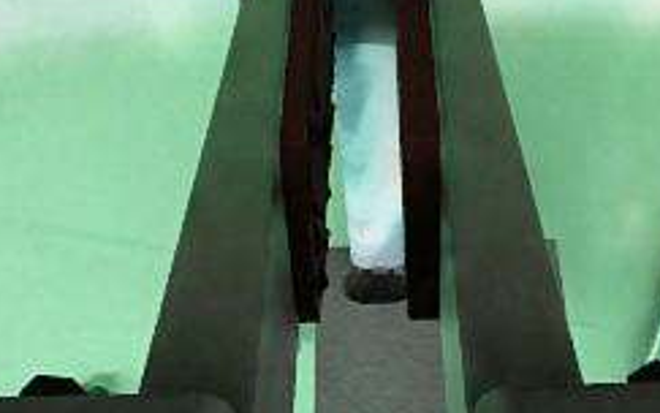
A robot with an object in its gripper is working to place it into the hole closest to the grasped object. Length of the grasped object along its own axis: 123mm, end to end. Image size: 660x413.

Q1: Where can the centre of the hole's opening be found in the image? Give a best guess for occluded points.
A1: [378, 284]
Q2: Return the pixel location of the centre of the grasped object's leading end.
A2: [379, 258]
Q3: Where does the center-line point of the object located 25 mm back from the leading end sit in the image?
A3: [374, 171]
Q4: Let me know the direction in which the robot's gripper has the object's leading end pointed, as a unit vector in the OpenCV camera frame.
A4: [0.05, 0.60, 0.80]
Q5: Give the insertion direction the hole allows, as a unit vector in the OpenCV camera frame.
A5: [0.06, 0.60, 0.80]
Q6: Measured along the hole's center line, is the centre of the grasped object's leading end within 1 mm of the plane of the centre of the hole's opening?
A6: No
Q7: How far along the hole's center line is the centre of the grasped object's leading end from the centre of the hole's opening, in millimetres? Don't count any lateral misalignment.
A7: 4 mm
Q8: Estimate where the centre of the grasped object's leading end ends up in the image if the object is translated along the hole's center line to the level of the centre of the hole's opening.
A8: [379, 270]
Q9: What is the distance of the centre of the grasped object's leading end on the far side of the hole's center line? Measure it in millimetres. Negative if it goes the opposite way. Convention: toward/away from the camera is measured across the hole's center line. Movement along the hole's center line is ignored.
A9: 3
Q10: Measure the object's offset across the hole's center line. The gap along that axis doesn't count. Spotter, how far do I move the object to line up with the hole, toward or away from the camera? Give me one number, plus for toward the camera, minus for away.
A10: +3 mm
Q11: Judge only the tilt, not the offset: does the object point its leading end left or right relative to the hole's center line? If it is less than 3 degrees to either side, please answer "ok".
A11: ok
